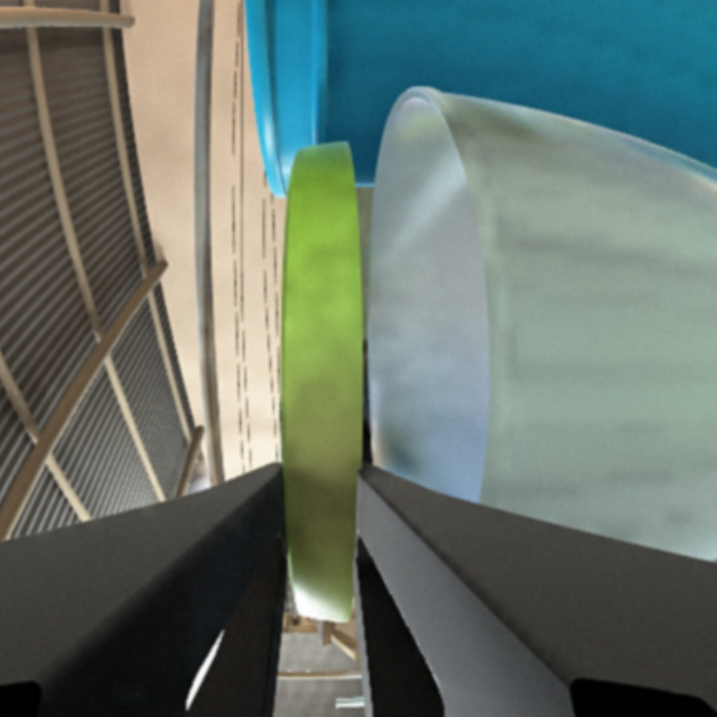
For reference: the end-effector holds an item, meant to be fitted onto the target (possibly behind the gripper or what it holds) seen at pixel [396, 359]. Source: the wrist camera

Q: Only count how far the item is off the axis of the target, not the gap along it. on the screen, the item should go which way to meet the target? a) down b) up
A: b
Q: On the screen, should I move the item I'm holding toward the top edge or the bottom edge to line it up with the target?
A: top
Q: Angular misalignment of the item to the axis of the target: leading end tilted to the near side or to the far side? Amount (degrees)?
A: Near side, 1°
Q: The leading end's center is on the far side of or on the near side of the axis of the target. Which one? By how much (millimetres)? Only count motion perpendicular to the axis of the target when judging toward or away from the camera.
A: Hard to tell from this view: probably between 13.0 mm to the far side and 24.0 mm to the far side. I'd look again from closer, or from another side.
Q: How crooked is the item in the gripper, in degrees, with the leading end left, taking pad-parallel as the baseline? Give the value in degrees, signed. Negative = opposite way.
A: -90
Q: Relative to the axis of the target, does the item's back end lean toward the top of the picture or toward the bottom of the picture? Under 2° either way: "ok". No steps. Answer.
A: ok
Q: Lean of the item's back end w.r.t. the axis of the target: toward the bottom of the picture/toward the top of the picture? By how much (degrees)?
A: Up, 1°
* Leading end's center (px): (343, 381)
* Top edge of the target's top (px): (385, 125)
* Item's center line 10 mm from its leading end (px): (309, 381)
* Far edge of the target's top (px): (368, 364)
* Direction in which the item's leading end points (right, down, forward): [1.00, 0.00, 0.00]
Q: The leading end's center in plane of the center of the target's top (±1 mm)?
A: No
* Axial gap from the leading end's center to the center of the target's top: 13.1 mm
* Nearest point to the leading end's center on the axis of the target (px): (346, 360)
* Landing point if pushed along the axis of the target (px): (386, 381)
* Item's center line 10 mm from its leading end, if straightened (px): (309, 382)
